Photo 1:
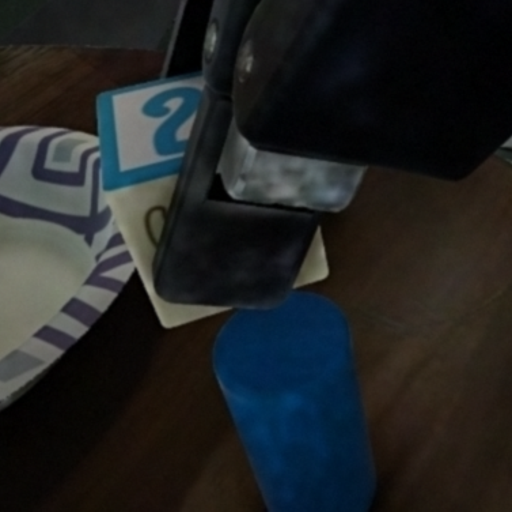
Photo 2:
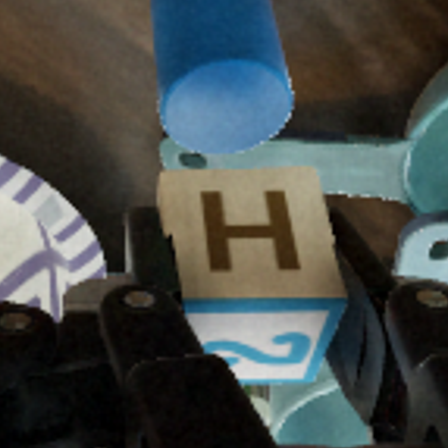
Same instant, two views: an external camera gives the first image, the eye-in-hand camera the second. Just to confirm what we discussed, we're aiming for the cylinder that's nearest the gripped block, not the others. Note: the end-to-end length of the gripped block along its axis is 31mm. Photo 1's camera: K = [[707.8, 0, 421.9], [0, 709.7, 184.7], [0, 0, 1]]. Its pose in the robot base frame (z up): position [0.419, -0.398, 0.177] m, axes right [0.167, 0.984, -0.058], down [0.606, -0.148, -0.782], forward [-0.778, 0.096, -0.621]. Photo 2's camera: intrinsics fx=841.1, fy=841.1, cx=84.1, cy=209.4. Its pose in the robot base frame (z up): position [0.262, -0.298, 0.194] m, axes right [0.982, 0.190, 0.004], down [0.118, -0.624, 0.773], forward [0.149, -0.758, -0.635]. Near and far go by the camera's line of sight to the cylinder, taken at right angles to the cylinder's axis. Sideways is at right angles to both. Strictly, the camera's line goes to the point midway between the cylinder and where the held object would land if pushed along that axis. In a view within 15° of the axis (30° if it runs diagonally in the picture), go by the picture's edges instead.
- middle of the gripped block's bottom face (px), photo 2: [228, 213]

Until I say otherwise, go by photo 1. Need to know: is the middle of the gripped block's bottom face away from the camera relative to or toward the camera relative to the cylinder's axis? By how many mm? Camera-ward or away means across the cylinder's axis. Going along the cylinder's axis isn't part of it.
away, 2.0 mm
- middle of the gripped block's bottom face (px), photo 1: [234, 250]
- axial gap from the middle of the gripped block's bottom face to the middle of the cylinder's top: 25.6 mm
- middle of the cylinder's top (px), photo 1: [281, 339]

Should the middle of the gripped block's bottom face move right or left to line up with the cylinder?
right

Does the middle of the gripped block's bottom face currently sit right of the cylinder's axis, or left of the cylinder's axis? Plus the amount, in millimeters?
left, 3.8 mm
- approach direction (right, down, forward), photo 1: [0.06, 0.78, 0.62]
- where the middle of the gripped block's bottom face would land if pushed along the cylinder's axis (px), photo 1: [261, 338]
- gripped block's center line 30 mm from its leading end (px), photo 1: [191, 118]
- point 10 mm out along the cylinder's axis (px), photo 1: [272, 307]
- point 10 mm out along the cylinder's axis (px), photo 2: [231, 144]
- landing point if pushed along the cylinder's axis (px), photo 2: [215, 124]
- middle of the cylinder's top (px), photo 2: [226, 111]
